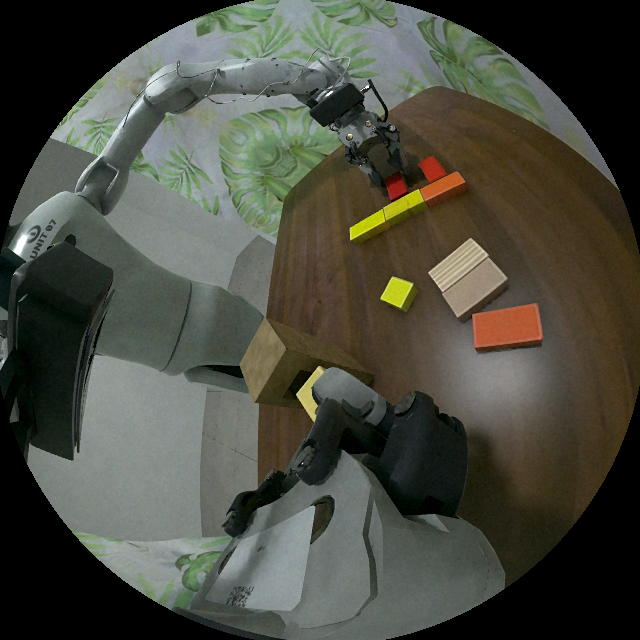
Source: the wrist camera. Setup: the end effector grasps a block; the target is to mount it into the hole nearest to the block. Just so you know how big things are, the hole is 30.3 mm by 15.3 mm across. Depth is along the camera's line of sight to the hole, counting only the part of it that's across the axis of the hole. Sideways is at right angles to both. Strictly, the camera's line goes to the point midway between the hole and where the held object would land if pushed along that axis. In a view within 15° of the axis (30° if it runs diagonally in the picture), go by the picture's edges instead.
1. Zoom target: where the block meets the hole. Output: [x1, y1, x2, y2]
[260, 340, 370, 450]
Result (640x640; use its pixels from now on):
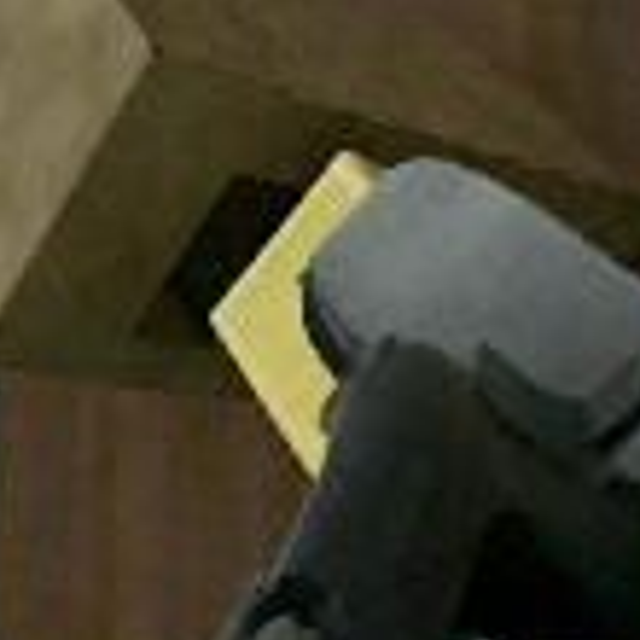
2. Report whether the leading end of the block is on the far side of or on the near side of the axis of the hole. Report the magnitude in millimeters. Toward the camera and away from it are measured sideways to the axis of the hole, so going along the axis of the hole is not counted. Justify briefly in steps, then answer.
Leading end at (309, 248), hole at (221, 265)
Gap along the axis ≈ 11.0 mm
Pushed straight in, it lands at (272, 199)
Its miss has a component of 26.8 px to the near side
Scale that way ≈ 4.73 px/mm
Offset = 26.8 / 4.73 = 5.7 mm
=> 5.7 mm to the near side
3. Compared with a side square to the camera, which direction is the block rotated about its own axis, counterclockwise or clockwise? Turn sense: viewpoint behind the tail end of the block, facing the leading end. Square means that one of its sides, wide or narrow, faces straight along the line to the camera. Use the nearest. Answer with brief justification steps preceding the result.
Across its leading end, its midline runs from (242, 329) to (377, 163)
Square to the camera, that would run from (219, 314) to (398, 182)
So it's rolled about 21° counterclockwise
=> counterclockwise
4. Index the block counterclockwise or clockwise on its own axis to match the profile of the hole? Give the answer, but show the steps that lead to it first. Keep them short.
Across its leading end, its midline runs from (242, 329) to (377, 163)
Matched to the hole, that would run from (254, 332) to (366, 159)
So it's rolled about 8° clockwise
=> counterclockwise
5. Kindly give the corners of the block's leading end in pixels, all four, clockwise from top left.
(341, 146), (411, 180), (279, 341), (204, 316)
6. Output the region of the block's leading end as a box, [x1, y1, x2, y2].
[204, 146, 411, 341]
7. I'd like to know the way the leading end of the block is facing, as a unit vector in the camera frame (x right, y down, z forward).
[-0.47, -0.40, 0.78]
